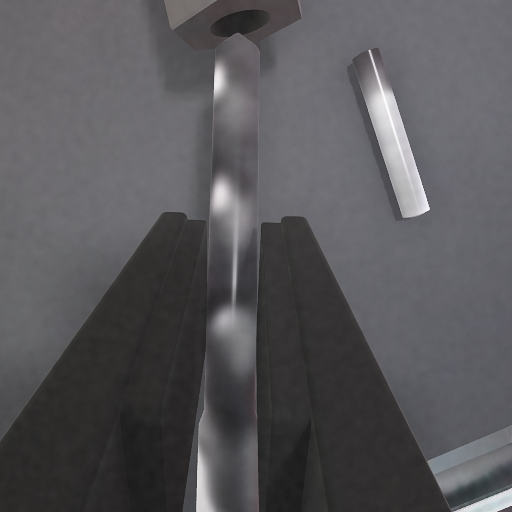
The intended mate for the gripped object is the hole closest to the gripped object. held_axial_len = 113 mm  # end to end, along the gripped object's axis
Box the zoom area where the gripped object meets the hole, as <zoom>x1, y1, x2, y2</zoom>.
<zoom>60, 0, 340, 280</zoom>
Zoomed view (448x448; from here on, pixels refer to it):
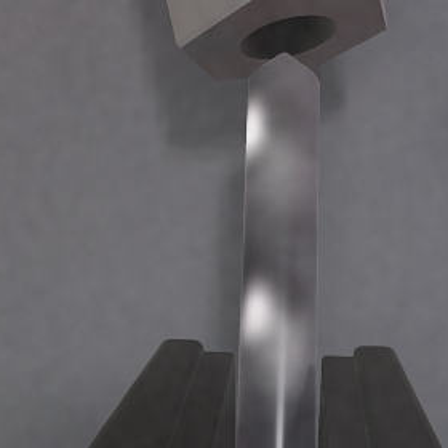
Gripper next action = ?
Swing the gripped object's back end 12.4° right and 14.3° farther from the camera, pivoting on its leading end. Shift the gripped object 3.1 mm farther from the camera. Then guide it straight in.
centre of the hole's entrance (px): [288, 38]
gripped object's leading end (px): [284, 54]
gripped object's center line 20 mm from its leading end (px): [280, 226]
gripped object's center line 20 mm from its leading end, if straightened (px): [322, 232]
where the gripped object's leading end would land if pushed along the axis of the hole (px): [279, 29]
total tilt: 18.9°
